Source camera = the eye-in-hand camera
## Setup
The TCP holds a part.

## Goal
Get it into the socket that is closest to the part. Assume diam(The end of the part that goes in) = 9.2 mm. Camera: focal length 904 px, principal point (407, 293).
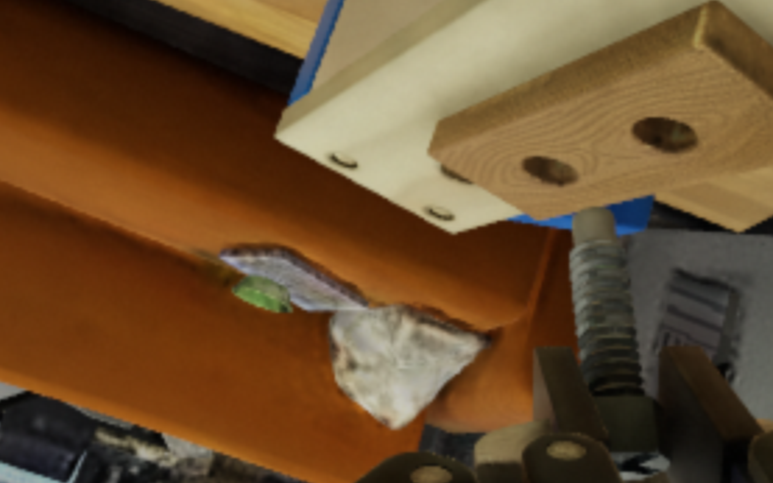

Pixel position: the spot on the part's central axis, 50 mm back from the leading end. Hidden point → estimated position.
(620, 454)

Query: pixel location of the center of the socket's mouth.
(664, 135)

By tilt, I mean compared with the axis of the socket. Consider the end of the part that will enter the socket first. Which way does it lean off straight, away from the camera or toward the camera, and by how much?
Away from the camera, 10°

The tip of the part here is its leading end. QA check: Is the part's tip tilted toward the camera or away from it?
The tip is tilted 10° away from the camera.

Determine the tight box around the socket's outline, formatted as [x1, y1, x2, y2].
[632, 118, 696, 152]

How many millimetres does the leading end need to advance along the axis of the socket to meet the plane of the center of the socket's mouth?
22 mm

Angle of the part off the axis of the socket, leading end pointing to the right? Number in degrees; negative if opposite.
-18

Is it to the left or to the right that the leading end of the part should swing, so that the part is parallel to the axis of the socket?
right

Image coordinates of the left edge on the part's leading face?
(571, 217)

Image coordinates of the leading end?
(592, 216)

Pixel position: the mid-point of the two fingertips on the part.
(613, 397)

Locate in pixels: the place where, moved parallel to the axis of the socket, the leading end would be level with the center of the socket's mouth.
(617, 124)

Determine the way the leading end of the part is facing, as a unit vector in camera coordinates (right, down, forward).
[0.00, -0.88, 0.47]
